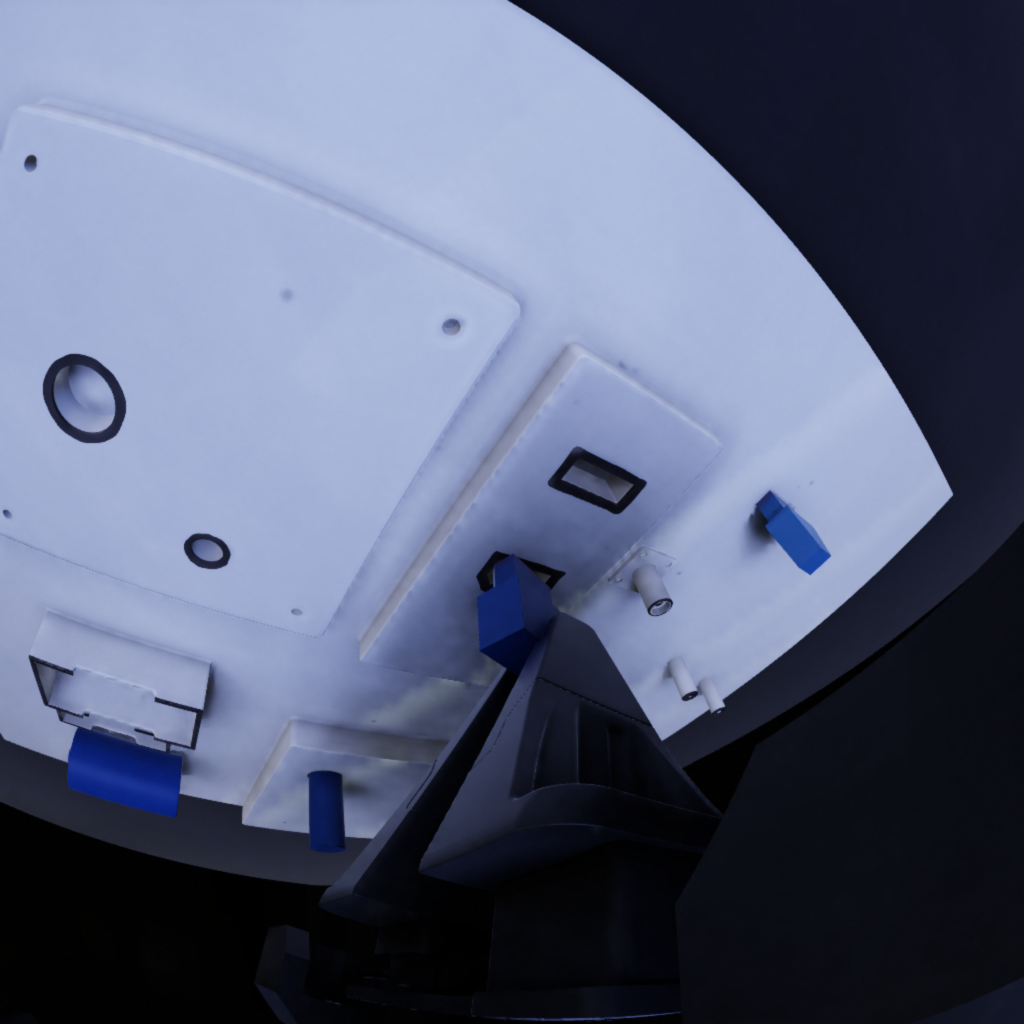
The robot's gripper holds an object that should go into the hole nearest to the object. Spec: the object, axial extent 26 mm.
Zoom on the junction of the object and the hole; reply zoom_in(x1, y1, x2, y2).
zoom_in(420, 490, 630, 700)
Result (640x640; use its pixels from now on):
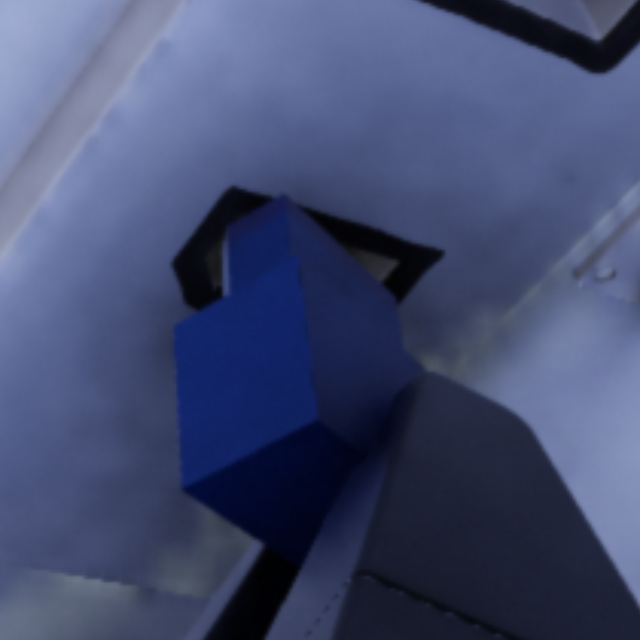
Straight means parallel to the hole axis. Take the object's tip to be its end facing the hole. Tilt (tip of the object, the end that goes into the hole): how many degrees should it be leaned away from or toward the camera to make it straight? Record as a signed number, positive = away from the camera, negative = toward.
-4°
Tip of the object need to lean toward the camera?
Yes
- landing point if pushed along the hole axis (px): [293, 229]
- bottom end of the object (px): [304, 268]
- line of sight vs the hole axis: 51°
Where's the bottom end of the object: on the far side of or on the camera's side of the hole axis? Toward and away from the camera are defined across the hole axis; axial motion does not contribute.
camera's side
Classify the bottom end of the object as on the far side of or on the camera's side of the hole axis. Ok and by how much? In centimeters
camera's side, 0.61 cm
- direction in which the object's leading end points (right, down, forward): [-0.08, -0.63, 0.78]
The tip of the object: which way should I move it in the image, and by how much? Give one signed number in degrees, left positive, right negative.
6°
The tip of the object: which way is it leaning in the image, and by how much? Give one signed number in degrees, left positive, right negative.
-6°
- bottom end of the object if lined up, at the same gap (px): [307, 312]
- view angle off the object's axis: 46°
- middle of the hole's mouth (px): [297, 273]
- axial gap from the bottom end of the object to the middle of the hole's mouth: 0.46 cm
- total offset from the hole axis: 0.61 cm
